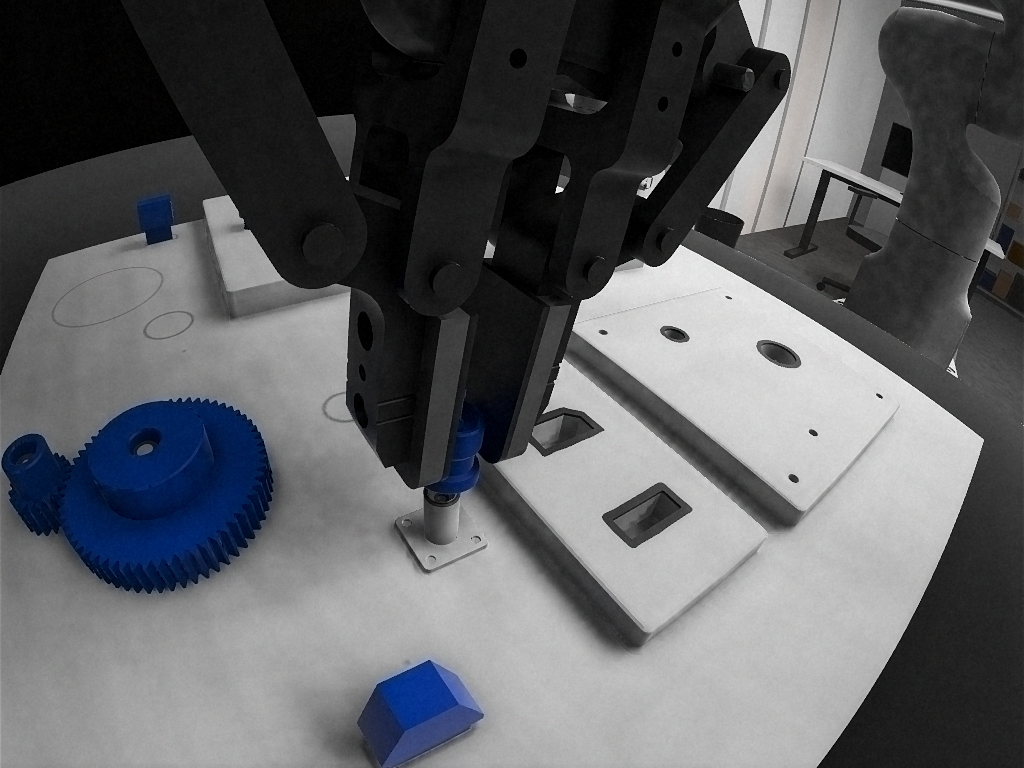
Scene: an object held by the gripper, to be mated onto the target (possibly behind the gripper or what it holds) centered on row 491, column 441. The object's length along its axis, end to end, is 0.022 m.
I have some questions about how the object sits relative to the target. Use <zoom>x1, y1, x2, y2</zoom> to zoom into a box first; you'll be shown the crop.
<zoom>380, 440, 480, 540</zoom>
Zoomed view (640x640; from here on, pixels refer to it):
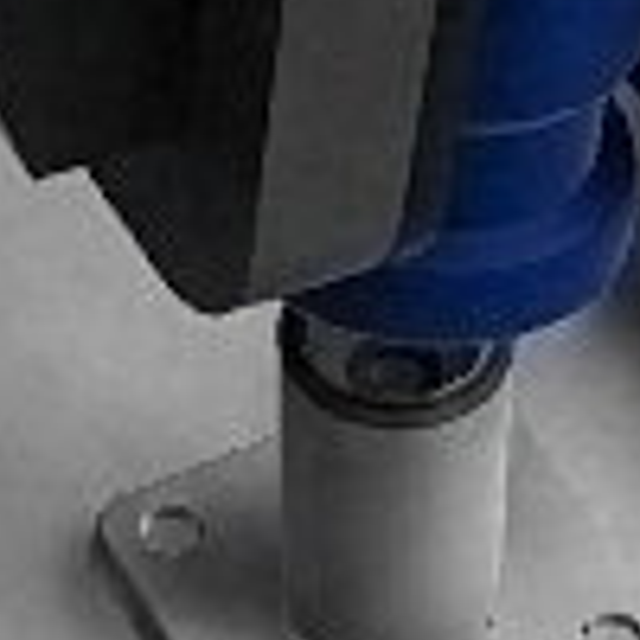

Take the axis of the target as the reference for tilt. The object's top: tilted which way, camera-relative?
Away from the camera.

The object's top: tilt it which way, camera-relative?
Toward the camera.

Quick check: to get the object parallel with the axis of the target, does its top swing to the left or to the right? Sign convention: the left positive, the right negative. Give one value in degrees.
4.2

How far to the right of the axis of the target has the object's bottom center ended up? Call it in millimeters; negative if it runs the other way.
0.6

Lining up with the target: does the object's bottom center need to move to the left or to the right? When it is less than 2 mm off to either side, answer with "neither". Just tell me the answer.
neither
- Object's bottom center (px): (416, 209)
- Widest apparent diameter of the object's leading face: 431 px
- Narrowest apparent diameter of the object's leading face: 276 px
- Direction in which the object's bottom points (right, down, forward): [-0.18, 0.86, 0.49]
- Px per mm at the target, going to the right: 28.6
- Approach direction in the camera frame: [-0.11, 0.80, 0.59]
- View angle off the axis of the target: 41.6°
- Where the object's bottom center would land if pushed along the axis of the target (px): (412, 328)
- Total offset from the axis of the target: 0.6 mm
